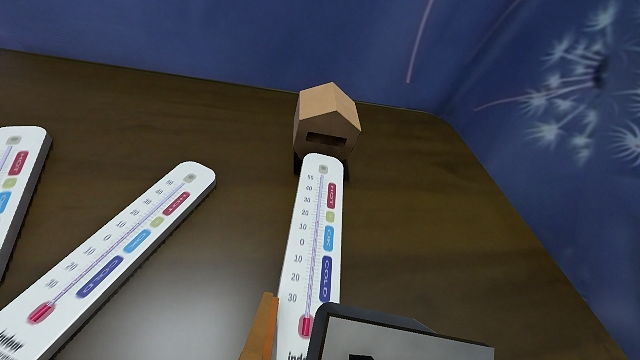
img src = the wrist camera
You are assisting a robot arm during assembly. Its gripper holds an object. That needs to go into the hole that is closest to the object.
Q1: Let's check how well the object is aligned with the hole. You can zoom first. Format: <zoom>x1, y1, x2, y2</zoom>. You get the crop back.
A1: <zoom>210, 100, 410, 300</zoom>
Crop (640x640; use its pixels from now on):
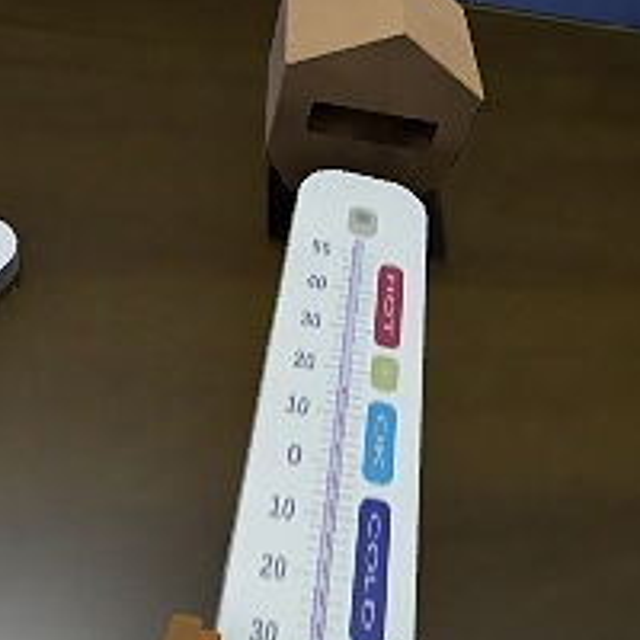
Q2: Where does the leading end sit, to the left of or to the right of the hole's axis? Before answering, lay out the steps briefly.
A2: Leading end at (363, 187), hole at (372, 127)
Gap along the axis ≈ 13.1 mm
Pushed straight in, it lands at (360, 151)
Its miss has a component of 13.7 px left
Scale that way ≈ 4.0 px/mm
Offset = 13.7 / 4.0 = 3.4 mm
Answer: left
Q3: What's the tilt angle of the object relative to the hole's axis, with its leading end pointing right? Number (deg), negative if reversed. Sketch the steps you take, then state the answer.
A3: Leading end at (363, 187)
50 mm back along its center line: (344, 354)
If it were straight, that would be at (375, 359)
The difference has a component of 30.1 px left
At about 4.95 px/mm, that's 30.1 / 4.95 = 6.1 mm
Its rear end leans asin(6.1 / 50) = 7° that way, so its leading end points right
Answer: 7
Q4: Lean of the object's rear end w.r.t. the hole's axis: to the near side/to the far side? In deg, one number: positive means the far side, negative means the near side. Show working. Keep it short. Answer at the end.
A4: If it were straight, the object would be seen about 44° from end-on
It's seen about 42° from end-on
Its rear end leans 44 - 42 = 2° to the near side, so its leading end points to the far side
Answer: -2
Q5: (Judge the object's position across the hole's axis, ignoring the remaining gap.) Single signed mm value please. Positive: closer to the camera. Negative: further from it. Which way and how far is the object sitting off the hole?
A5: -7.7
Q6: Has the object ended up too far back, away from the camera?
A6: Yes
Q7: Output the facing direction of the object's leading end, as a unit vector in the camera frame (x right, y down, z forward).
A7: [0.08, -0.73, 0.68]
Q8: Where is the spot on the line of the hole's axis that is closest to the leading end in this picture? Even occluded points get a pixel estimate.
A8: (375, 163)
